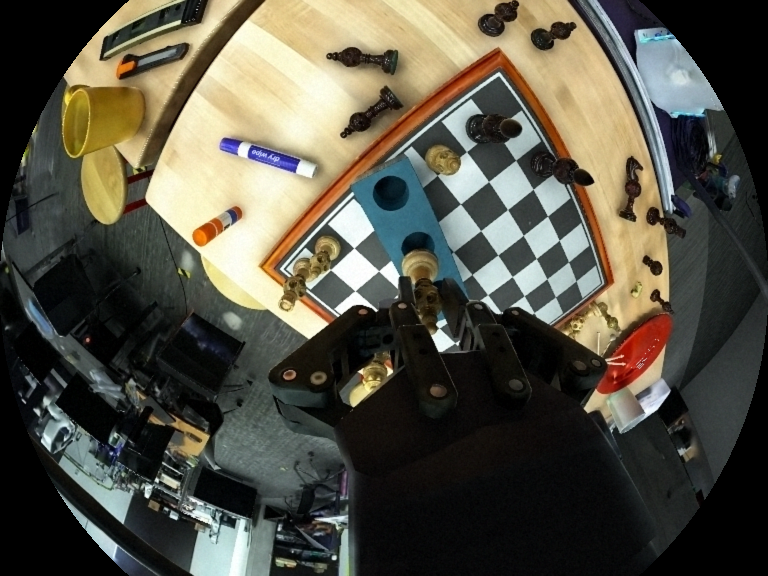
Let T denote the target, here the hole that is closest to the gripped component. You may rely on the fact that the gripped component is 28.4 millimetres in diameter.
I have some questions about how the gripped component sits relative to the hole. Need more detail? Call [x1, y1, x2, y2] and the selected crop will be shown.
[380, 170, 560, 350]
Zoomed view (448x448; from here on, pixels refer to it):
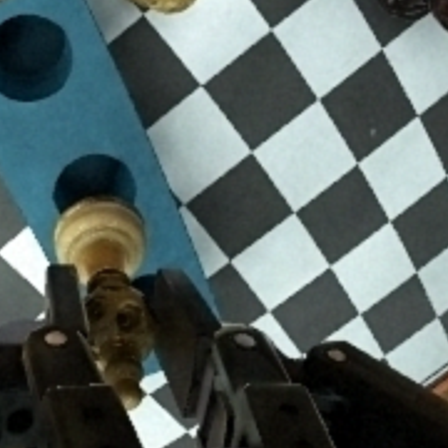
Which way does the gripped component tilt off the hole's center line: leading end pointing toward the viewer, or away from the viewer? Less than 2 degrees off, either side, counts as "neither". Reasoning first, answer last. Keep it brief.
If it were straight, the gripped component would be seen about 28° from end-on
It's seen about 35° from end-on
Its tail end leans 35 - 28 = 7° away from the viewer, so its leading end points toward the viewer
=> Toward
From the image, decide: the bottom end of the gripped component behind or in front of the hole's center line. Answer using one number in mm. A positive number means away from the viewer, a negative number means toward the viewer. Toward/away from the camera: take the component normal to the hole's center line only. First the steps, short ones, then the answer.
Leading end at (99, 234), hole at (95, 193)
Gap along the axis ≈ 35.5 mm
Pushed straight in, it lands at (88, 188)
Its miss has a component of 6.4 px toward the viewer
Scale that way ≈ 2.6 px/mm
Offset = 6.4 / 2.6 = 2.5 mm
=> -2.5
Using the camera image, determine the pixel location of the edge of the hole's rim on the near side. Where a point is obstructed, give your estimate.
(85, 154)
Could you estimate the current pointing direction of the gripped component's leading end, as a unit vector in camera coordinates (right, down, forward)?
[0.00, -0.63, 0.78]
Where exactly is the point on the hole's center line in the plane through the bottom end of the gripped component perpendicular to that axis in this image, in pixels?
(107, 239)
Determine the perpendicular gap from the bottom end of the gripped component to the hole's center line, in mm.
3.1
